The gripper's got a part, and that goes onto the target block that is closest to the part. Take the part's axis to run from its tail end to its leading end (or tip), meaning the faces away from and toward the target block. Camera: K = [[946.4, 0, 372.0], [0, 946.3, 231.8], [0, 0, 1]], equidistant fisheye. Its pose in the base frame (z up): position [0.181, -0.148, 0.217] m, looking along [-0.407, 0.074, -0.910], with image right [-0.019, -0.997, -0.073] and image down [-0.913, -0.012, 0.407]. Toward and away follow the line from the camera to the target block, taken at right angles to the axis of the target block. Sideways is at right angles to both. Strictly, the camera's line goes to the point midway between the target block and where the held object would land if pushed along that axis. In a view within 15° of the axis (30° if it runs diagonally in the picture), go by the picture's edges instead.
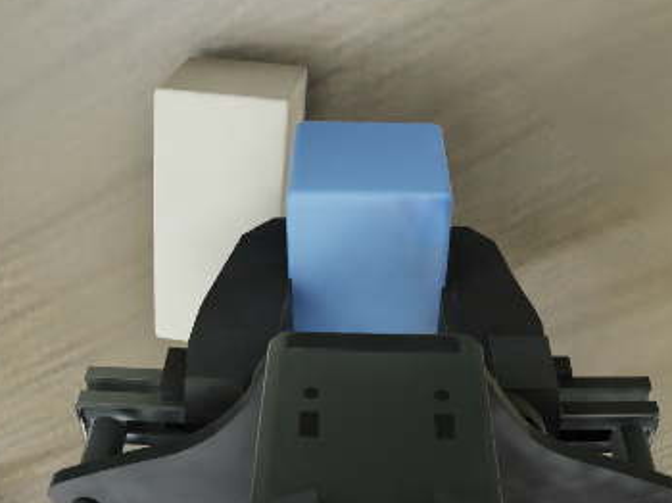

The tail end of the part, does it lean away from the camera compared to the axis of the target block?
Yes
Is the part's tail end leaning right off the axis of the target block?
Yes
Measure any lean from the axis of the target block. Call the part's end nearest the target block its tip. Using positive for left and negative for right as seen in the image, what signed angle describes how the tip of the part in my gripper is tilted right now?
8°
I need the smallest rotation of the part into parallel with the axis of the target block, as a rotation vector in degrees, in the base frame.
[-5, 9, 0]
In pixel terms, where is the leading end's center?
[365, 248]
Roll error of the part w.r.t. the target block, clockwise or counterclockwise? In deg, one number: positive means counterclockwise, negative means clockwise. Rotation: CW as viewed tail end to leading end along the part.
4
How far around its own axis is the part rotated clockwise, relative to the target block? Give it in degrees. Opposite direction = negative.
-4
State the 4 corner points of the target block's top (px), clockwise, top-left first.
[152, 87], [290, 101], [274, 354], [153, 338]
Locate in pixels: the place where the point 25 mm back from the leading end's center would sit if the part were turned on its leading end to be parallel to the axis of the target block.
[354, 304]
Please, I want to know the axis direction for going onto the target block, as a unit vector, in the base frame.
[0.00, 0.00, -1.00]
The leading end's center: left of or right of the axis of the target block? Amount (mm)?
Right, 32.0 mm
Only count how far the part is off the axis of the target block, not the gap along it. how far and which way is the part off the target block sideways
32.0 mm right
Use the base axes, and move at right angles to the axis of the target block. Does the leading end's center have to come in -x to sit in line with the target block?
No
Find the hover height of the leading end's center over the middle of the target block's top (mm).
6.6 mm
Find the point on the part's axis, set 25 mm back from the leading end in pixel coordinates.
[366, 322]
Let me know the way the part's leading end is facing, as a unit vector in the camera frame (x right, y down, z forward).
[-0.01, -0.55, 0.83]
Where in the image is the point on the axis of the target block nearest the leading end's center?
[209, 240]
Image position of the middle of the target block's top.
[215, 227]
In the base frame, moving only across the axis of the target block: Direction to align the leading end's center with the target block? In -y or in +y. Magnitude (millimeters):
+y, 33.8 mm
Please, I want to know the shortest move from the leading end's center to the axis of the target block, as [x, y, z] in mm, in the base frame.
[1.4, 33.8, 0.0]
